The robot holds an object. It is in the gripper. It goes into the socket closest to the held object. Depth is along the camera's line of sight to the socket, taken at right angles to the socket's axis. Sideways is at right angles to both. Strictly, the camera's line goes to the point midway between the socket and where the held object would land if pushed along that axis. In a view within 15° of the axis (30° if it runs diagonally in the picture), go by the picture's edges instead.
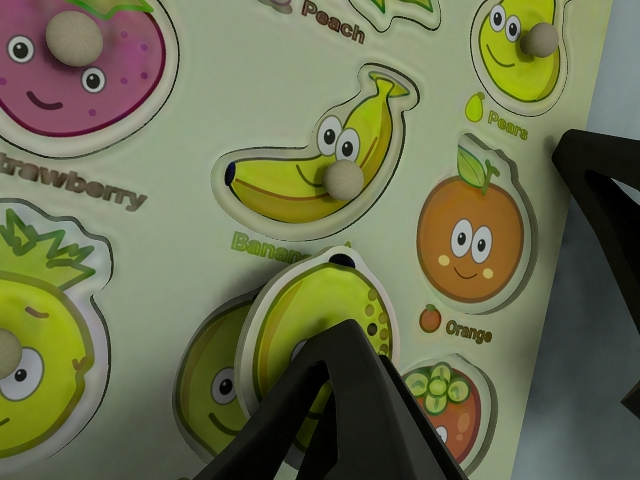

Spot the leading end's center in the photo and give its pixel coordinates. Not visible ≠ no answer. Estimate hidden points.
(319, 356)
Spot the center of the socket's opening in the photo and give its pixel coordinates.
(258, 381)
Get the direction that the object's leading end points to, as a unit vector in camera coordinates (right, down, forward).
[-0.55, 0.02, 0.84]
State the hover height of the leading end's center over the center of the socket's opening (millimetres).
22
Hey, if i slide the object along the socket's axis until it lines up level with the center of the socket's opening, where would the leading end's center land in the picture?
(284, 339)
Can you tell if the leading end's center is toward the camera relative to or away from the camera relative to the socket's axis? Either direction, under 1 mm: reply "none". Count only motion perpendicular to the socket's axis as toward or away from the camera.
none
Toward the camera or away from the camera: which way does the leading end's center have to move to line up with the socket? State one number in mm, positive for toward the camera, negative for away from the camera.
0
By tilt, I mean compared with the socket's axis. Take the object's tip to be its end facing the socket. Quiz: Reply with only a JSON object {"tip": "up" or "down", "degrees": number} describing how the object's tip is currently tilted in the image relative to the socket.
{"tip": "down", "degrees": 5.6}
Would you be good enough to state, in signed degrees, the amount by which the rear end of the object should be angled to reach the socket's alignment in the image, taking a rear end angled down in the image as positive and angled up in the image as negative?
+5.6°
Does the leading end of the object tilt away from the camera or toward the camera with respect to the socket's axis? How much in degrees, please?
1.0° toward
